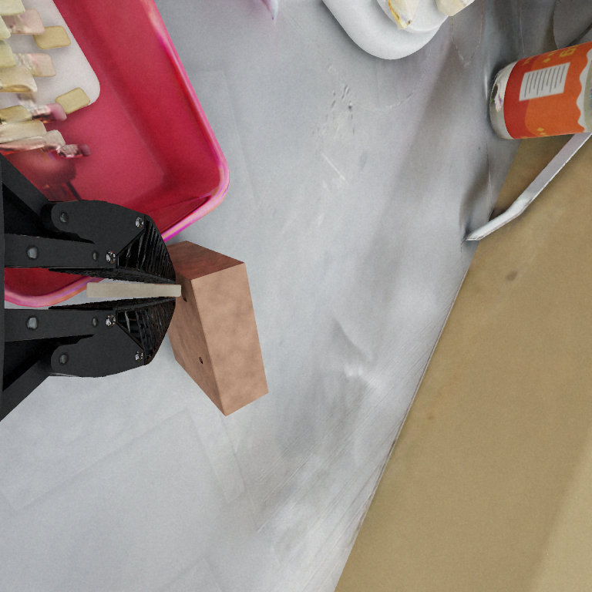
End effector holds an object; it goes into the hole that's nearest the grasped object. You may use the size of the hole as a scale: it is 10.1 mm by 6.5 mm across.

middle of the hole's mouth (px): (183, 293)
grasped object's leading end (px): (180, 290)
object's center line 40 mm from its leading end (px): (100, 289)
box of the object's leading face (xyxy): [179, 284, 181, 296]
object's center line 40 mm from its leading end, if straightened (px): (105, 315)
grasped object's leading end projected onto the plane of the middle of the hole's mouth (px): (181, 290)
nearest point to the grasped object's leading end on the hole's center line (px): (181, 293)
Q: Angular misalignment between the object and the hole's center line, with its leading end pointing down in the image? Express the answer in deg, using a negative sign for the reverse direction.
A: 19
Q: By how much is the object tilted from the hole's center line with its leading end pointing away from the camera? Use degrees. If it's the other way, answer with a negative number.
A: 2
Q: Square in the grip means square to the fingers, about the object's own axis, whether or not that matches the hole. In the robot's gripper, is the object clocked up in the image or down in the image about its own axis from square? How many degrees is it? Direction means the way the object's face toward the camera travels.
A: Can't tell exactly from this view: somewhere between 24 deg up and 13 deg down. I'd look again from closer, or from another side.
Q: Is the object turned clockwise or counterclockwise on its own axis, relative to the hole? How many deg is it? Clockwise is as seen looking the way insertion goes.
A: Hard to tell from this view: somewhere between 12 deg clockwise and 25 deg counterclockwise. I'd look again from closer, or from another side.
